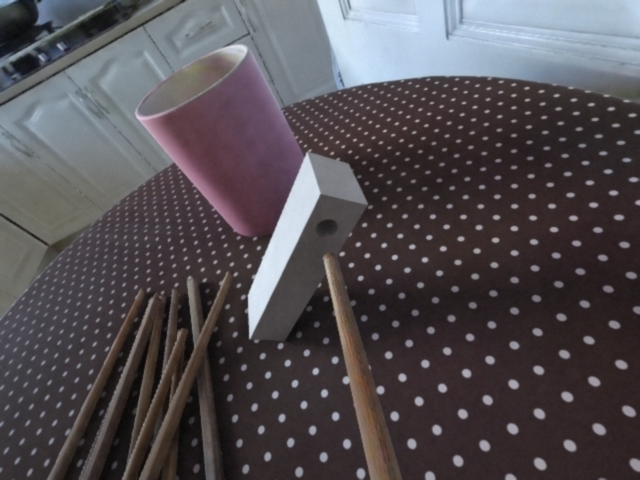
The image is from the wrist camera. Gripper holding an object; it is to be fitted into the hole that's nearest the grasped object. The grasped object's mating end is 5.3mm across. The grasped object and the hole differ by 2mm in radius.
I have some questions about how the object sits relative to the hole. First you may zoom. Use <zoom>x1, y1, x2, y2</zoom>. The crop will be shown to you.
<zoom>250, 180, 380, 310</zoom>
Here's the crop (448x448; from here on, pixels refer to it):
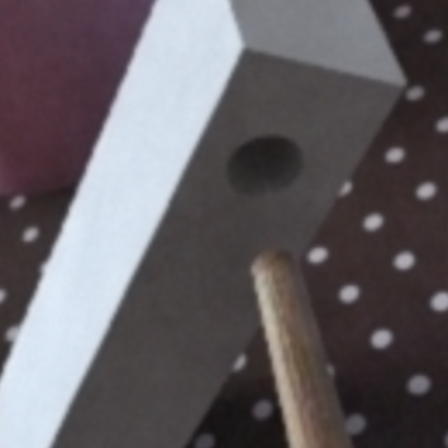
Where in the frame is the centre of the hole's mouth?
(265, 166)
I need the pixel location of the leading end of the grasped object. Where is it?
(274, 262)
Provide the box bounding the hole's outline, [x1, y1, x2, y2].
[225, 135, 304, 195]
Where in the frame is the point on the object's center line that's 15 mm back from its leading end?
(303, 375)
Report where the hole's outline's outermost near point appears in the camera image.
(256, 137)
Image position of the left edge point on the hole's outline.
(226, 177)
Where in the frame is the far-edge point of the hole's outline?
(272, 193)
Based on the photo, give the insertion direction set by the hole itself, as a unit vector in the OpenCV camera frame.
[-0.19, -0.69, 0.70]
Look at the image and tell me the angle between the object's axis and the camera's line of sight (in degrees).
48
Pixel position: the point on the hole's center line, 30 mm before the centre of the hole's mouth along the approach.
(327, 369)
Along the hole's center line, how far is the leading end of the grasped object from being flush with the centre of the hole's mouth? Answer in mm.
16.3 mm
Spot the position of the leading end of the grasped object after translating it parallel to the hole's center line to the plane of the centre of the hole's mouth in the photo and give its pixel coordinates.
(245, 160)
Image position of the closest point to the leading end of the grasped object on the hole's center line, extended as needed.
(296, 267)
